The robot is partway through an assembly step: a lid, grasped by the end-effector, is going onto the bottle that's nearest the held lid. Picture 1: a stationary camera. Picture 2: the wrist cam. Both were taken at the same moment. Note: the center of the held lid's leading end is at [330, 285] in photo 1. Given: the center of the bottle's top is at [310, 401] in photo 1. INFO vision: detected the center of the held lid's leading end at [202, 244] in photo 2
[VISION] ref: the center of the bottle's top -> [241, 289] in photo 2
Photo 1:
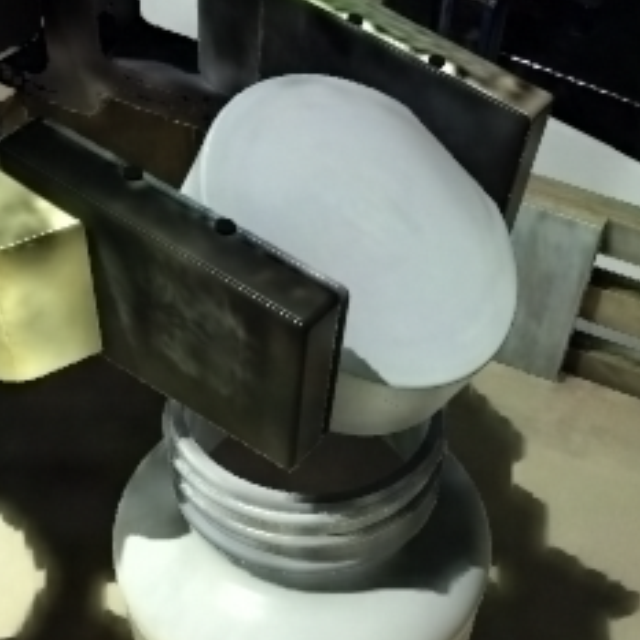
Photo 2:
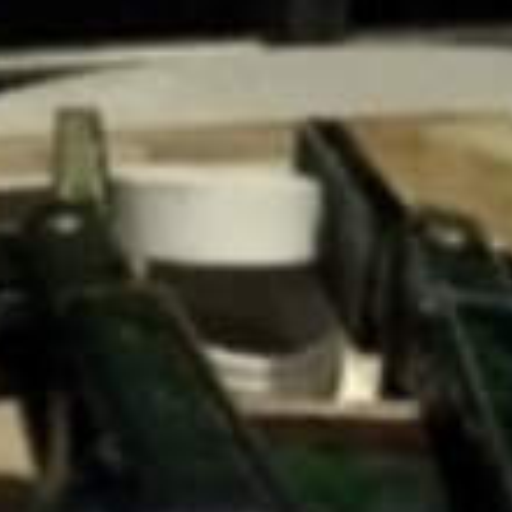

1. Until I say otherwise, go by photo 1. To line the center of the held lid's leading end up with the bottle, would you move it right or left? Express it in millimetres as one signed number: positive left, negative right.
+1.9
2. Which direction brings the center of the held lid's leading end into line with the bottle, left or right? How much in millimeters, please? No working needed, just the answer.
1.9 mm left
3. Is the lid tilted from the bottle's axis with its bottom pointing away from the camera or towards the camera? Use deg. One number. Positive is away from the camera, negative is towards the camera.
+16
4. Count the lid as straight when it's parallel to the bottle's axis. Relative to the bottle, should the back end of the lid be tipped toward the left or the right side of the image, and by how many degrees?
Toward the left side, 23 degrees
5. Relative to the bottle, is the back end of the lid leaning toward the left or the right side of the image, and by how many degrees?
Toward the right side, 23 degrees
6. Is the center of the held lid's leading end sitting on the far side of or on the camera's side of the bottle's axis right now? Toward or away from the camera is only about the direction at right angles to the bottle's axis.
Far side
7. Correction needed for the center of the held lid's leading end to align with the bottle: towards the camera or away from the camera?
Towards
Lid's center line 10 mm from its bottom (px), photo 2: [202, 183]
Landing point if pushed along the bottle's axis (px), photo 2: [197, 300]
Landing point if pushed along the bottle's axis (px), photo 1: [327, 356]
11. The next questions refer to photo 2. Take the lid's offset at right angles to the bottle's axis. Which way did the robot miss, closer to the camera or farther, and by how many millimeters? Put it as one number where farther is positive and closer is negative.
-4.9 mm
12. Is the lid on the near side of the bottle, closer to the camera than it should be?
Yes
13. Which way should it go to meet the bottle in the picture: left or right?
Right
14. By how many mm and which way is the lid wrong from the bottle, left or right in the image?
7.2 mm left
